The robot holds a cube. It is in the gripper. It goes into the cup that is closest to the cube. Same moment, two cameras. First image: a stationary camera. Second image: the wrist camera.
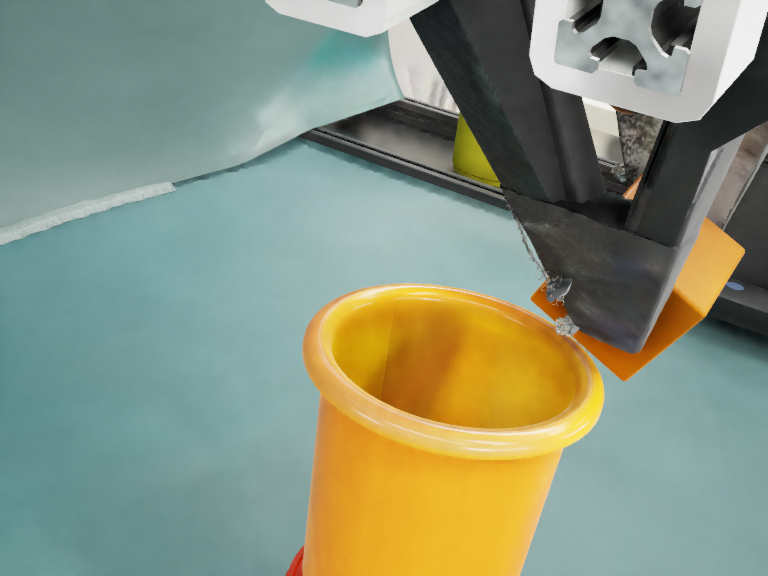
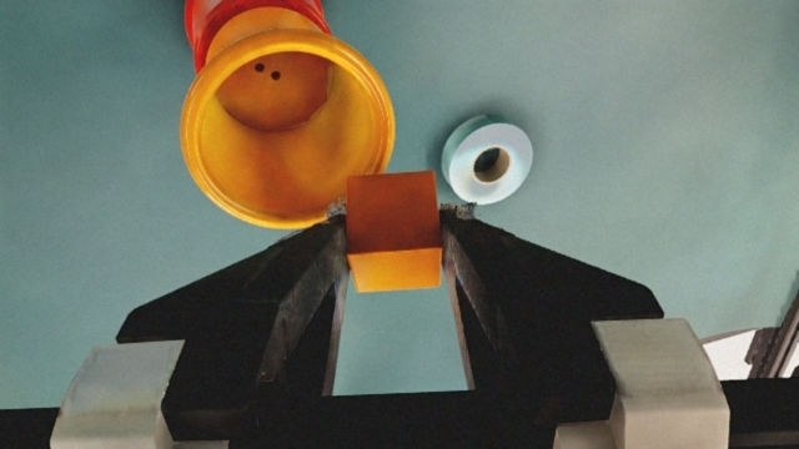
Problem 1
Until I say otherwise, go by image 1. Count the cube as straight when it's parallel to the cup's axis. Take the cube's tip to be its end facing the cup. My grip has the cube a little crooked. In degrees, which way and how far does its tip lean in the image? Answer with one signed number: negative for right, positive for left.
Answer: 20°
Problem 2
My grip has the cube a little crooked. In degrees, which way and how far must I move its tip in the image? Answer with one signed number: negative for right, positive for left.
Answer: -20°
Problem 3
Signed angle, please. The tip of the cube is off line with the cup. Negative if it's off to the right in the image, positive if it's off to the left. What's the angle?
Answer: 20°
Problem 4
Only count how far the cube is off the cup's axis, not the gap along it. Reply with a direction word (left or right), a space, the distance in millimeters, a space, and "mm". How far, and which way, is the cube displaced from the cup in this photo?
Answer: right 26.0 mm
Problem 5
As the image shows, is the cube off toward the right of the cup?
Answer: Yes
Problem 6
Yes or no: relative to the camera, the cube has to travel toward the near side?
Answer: Yes
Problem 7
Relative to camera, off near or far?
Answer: Far
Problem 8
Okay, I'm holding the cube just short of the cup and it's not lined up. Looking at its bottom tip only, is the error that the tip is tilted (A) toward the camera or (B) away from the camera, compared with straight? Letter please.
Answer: B
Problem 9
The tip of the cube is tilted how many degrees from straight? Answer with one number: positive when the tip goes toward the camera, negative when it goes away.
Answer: -22°
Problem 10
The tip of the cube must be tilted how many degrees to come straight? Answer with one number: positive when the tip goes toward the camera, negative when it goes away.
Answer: +22°
